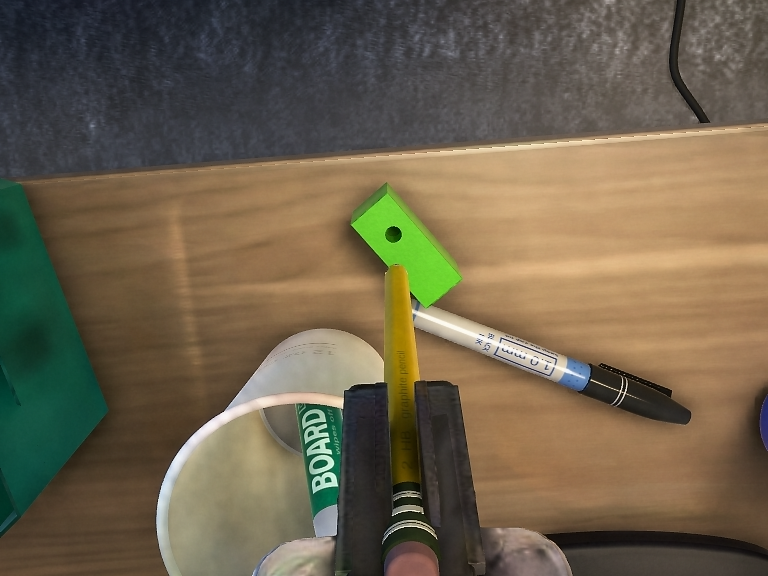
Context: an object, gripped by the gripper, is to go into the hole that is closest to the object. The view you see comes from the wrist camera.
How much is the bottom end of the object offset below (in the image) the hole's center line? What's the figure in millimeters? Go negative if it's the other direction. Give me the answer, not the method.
5.4

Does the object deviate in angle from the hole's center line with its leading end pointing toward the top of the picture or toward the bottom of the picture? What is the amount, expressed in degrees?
down, 1°

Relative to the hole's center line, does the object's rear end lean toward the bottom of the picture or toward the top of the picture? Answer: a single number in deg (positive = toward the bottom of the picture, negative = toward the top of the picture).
-1

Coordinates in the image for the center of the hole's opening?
(393, 234)

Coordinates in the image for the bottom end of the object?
(395, 264)

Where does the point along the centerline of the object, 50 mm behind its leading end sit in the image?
(397, 302)

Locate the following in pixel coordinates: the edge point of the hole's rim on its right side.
(401, 234)

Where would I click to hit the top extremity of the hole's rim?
(393, 226)

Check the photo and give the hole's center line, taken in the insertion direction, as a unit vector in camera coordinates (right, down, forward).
[0.00, -0.26, 0.97]

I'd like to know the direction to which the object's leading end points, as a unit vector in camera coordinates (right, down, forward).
[0.00, -0.24, 0.97]

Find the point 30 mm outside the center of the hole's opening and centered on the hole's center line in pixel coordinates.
(394, 251)

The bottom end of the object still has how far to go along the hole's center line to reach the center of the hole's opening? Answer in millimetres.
Can't tell exactly when looking along the axis: roughly 2 to 32 mm. A look from the side would settle it.

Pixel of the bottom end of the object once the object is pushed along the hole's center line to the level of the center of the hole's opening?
(394, 248)

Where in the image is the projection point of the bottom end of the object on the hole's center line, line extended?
(394, 249)

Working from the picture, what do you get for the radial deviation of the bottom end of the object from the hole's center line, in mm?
5.4 mm
